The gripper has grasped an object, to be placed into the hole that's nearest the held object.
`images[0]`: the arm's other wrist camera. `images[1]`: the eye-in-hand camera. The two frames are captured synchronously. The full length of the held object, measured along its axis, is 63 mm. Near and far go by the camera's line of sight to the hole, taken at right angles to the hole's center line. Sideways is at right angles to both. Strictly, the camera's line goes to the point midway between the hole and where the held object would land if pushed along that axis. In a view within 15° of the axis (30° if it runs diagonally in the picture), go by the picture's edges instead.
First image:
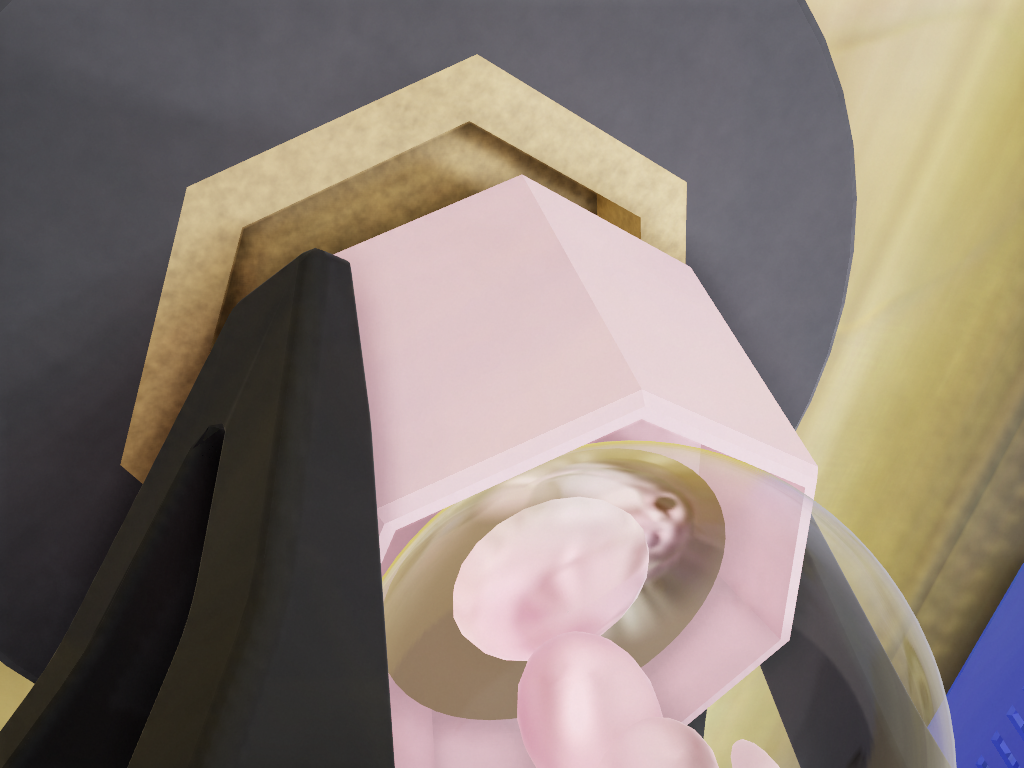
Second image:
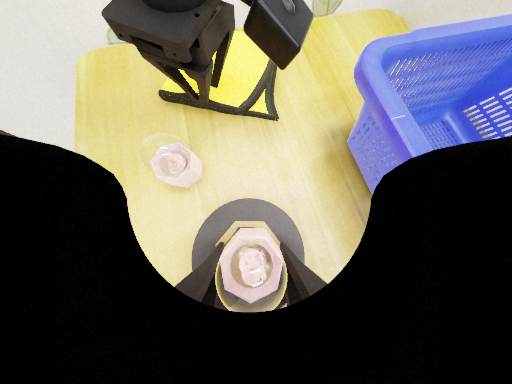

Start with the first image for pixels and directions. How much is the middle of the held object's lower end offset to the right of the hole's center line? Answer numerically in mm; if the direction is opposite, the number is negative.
1.0

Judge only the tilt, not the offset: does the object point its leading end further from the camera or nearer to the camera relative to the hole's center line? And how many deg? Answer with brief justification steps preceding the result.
Leading end at (475,403)
30 mm back along its center line: (588,618)
If it were straight, that would be at (615,588)
The difference has a component of 9.6 px further from the camera
At about 8.1 px/mm, that's 9.6 / 8.1 = 1.2 mm
Its back end leans asin(1.2 / 30) = 2° that way, so its leading end points nearer to the camera
=> nearer, 2 deg

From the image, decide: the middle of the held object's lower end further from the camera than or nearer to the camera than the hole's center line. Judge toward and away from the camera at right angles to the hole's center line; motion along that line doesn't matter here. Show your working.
Leading end at (475,403), hole at (439,371)
Gap along the axis ≈ 4.5 mm
Pushed straight in, it lands at (459,381)
Its miss has a component of 19.8 px further from the camera
Scale that way ≈ 7.77 px/mm
Offset = 19.8 / 7.77 = 2.5 mm
=> further

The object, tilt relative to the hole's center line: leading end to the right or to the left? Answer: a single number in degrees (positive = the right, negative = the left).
6
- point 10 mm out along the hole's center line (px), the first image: (476,420)
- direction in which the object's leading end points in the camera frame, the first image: [-0.33, -0.57, 0.76]
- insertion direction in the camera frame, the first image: [-0.40, -0.48, 0.78]
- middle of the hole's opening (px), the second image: (249,253)
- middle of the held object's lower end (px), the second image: (252,254)
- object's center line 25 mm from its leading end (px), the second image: (252,263)
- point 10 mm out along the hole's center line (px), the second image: (249,254)
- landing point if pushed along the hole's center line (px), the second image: (251,253)
